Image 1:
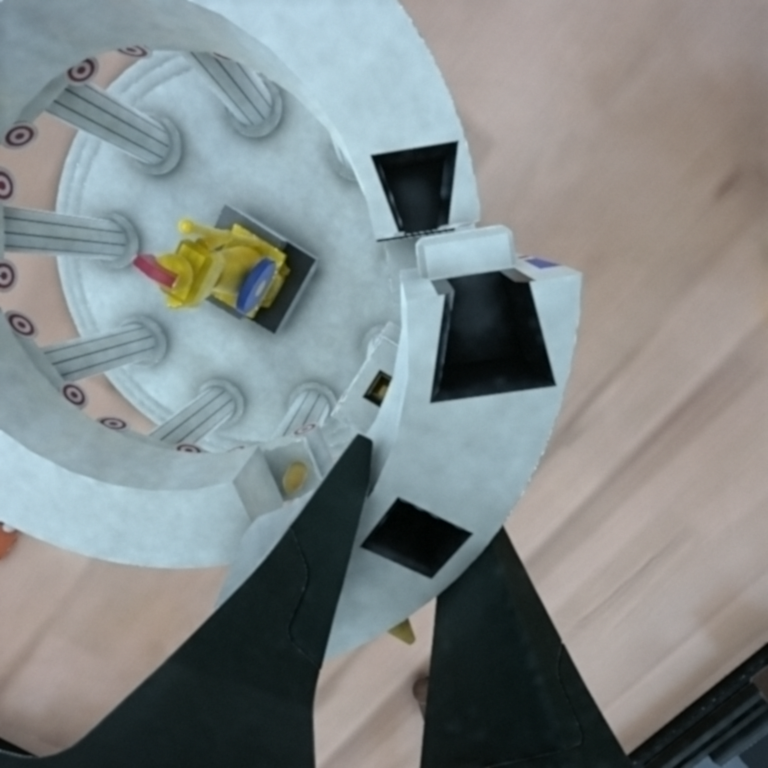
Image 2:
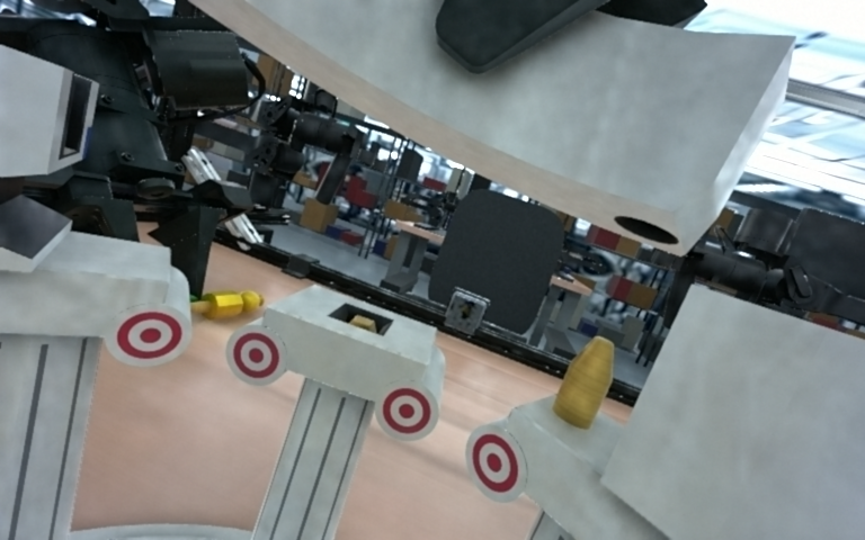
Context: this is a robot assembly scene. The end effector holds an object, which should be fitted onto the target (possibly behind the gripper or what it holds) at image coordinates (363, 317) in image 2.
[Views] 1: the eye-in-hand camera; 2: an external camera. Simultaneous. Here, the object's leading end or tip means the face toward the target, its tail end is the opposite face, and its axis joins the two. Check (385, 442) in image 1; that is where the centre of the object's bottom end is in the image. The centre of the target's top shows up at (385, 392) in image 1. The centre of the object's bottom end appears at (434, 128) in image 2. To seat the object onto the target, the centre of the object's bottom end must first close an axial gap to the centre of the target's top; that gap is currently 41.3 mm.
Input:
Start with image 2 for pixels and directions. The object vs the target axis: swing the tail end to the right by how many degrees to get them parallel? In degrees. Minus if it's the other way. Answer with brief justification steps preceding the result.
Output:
Leading end at (434, 128)
10 mm back along its center line: (457, 81)
If it were straight, that would be at (450, 76)
The difference has a component of 8.0 px to the right
At about 5.19 px/mm, that's 8.0 / 5.19 = 1.5 mm
Its tail end leans asin(1.5 / 10) = 9° that way, so its leading end points to the left
Answer: -9
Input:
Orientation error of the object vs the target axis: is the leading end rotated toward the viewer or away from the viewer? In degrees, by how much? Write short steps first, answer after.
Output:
If it were straight, the object would be seen about 101° from end-on
It's seen about 105° from end-on
Its tail end leans 105 - 101 = 4° away from the viewer, so its leading end points toward the viewer
Answer: 4° toward
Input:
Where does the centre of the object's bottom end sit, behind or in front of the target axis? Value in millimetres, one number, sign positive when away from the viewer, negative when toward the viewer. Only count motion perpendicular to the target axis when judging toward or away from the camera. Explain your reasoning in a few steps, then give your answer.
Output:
Image 2: leading end at (434, 128), target at (363, 317)
Image 1: leading end at (385, 442), target at (385, 392)
Let g be the gap along the axis, d the offset away from image 2's camera, and s the offset to the right in image 2
s ≈ 1.8 mm
In image 2 it looks 39.2 mm out along the axis: 0.94 g + 0.33 d = 39.2
In image 1 it looks 0.1 mm across the axis (right is positive): 0.93 d - 0.38 s = 0.1
Solving: g = 41.4 mm, d = 0.8 mm
Answer: 0.8
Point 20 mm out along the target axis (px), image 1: (385, 409)
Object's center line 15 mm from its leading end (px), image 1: (385, 478)
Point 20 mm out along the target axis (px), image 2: (391, 228)
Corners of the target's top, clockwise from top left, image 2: (262, 304), (312, 283), (438, 327), (431, 365)
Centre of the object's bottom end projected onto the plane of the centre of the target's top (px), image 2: (371, 319)
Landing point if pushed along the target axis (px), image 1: (385, 397)
